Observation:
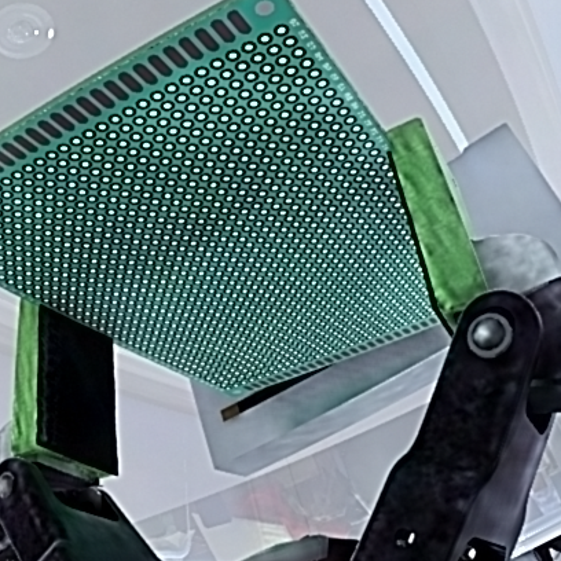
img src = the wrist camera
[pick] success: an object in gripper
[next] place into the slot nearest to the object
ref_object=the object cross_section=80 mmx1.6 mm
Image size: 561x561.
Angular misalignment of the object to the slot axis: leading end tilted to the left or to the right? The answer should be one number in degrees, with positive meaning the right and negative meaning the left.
-1
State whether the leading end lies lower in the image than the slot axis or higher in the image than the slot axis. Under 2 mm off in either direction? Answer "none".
Lower
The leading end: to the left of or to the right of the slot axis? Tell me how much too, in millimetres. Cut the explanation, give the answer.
Right, 6 mm
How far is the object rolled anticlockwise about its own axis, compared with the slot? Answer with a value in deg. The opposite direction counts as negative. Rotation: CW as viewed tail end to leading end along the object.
-9
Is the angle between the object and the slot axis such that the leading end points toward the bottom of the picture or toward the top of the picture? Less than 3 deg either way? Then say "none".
none
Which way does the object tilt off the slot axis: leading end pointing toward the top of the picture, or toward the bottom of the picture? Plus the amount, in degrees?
0 deg
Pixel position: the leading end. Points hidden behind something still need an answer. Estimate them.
(358, 351)
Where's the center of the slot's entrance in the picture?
(353, 346)
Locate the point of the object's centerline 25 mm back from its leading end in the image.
(318, 323)
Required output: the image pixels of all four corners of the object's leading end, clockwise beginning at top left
(233, 392), (495, 295), (497, 300), (234, 397)
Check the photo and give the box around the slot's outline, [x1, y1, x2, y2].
[236, 269, 480, 412]
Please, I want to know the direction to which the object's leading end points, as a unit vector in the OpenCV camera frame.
[0.46, 0.47, 0.75]
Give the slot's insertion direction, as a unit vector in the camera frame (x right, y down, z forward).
[0.47, 0.46, 0.75]
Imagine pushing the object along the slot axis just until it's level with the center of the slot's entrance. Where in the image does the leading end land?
(372, 360)
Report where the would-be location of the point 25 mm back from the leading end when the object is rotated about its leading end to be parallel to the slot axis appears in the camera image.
(317, 324)
